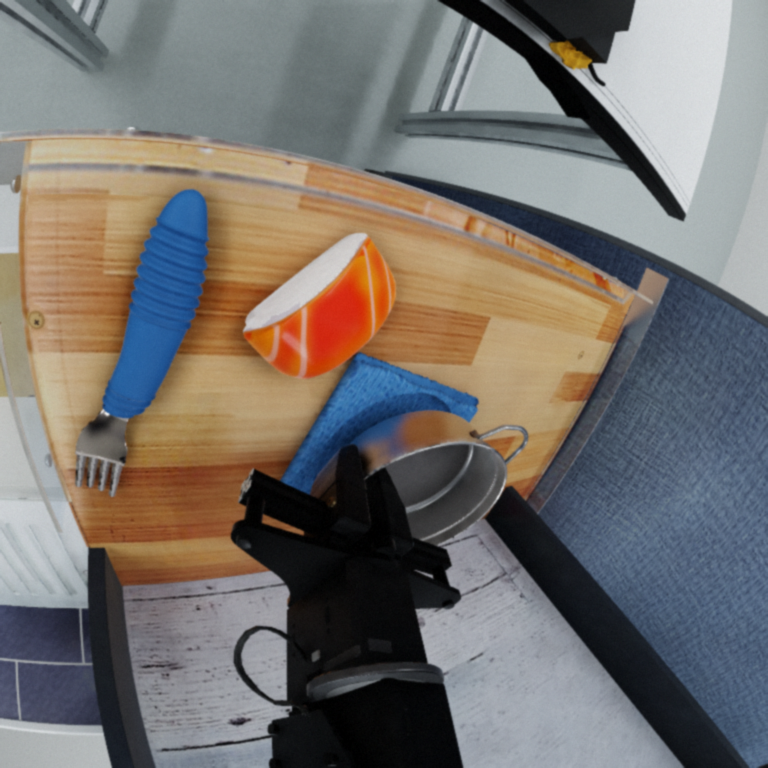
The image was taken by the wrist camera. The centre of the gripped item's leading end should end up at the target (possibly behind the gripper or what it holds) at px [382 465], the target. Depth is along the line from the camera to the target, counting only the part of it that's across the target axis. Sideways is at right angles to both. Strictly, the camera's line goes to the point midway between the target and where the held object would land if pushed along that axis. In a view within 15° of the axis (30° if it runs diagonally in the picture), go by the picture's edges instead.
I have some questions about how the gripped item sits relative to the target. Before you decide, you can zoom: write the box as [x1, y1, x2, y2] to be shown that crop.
[200, 140, 660, 600]
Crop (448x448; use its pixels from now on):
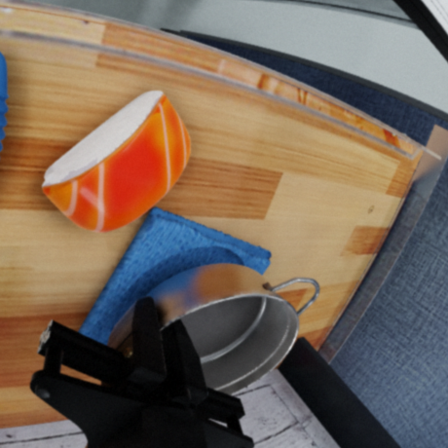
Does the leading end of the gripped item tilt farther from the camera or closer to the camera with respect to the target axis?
Farther
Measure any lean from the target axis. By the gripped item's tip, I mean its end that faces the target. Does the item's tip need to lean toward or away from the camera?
It needs to lean toward the camera.
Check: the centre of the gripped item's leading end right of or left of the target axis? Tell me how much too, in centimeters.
1.07 cm right
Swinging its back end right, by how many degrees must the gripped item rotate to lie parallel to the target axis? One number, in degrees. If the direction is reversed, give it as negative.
9.0
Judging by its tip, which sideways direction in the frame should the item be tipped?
Left
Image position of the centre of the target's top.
[177, 316]
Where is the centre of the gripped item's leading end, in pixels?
[200, 319]
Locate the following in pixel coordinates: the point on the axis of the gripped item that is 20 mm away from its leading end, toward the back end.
[211, 344]
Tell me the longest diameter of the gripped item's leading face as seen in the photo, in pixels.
147
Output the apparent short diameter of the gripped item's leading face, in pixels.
90
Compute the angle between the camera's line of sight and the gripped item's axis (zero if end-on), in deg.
52.8
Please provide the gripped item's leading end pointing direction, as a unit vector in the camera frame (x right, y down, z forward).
[-0.28, -0.58, 0.77]
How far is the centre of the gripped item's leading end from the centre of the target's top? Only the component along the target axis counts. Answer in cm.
1.06 cm
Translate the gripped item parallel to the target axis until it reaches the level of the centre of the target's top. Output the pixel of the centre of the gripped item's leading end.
[192, 307]
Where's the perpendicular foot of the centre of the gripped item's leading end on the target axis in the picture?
[185, 328]
